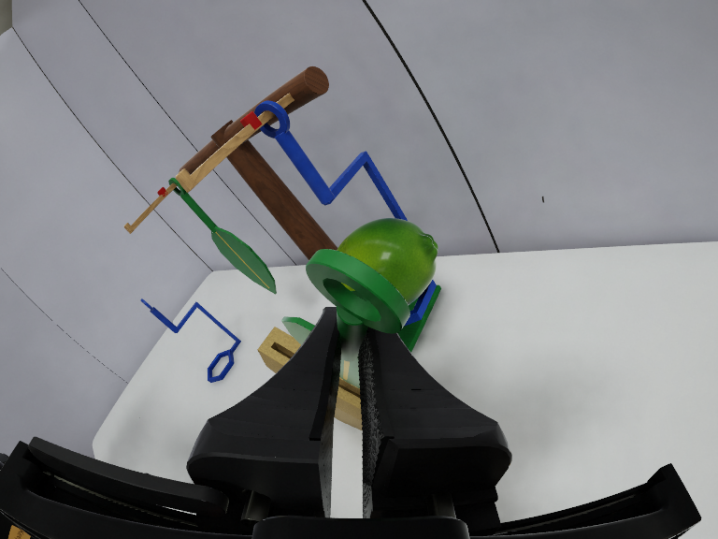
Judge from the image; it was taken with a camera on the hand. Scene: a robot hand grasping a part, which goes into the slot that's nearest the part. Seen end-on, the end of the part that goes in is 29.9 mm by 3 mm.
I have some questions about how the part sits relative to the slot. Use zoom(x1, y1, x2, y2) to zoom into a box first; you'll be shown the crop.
zoom(260, 270, 440, 450)
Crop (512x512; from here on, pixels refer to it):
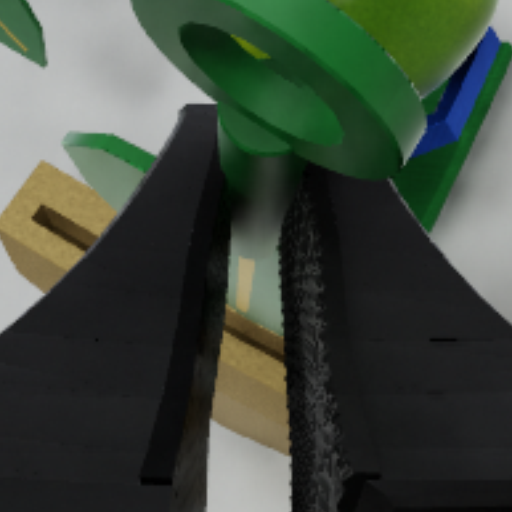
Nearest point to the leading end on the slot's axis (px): [243, 320]
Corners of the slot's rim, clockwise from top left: [194, 290], [305, 350], [294, 369], [182, 308]
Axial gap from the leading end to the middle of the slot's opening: 8.3 mm
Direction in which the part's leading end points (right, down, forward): [-0.05, 0.40, 0.91]
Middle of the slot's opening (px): [243, 329]
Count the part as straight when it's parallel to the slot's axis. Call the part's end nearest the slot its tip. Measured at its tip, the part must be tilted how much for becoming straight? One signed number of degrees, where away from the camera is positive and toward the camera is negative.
-12°
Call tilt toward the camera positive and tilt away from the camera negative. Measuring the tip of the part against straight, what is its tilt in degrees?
-12°
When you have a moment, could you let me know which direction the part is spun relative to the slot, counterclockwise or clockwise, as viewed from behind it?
Clockwise
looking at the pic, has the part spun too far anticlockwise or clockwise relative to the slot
clockwise
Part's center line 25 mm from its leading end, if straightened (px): [245, 276]
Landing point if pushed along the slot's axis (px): [244, 320]
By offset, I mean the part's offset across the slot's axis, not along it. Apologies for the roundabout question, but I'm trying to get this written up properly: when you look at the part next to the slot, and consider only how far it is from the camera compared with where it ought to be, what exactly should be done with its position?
Move it closer to the camera
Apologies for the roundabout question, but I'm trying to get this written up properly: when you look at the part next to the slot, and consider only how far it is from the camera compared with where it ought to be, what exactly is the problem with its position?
It's too far from the camera
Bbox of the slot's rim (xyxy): [182, 290, 305, 369]
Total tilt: 12°
